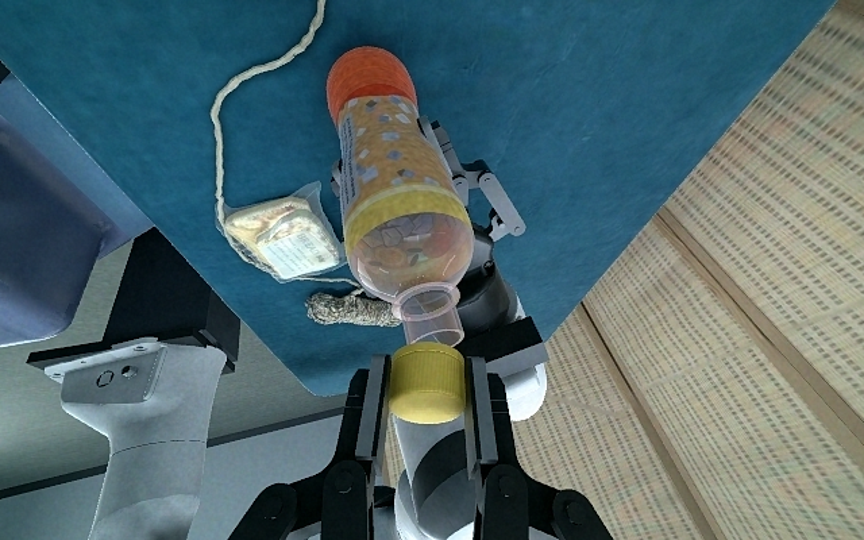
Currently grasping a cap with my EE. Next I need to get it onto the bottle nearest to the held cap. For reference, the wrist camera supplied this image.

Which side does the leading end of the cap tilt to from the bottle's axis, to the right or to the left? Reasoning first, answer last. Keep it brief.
Leading end at (428, 362)
20 mm back along its center line: (426, 409)
If it were straight, that would be at (440, 410)
The difference has a component of 12.3 px to the left
At about 2.59 px/mm, that's 12.3 / 2.59 = 4.7 mm
Its tail end leans asin(4.7 / 20) = 14° that way, so its leading end points to the right
=> right
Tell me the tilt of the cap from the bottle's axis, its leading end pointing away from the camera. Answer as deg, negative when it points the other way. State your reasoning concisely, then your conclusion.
If it were straight, the cap would be seen about 72° from end-on
It's seen about 59° from end-on
Its tail end leans 72 - 59 = 13° nearer to the camera, so its leading end points further from the camera
=> +13
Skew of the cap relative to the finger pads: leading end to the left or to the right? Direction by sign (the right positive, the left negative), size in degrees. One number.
0
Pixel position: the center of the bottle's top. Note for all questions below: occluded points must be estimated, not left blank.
(436, 342)
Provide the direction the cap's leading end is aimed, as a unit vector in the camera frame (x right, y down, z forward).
[0.02, -0.69, 0.72]
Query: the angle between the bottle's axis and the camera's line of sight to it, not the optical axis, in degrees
69
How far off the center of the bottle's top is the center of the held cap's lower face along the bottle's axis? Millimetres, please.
6.7 mm
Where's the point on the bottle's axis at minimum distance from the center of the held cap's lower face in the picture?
(440, 357)
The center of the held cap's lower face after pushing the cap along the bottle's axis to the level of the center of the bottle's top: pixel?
(424, 347)
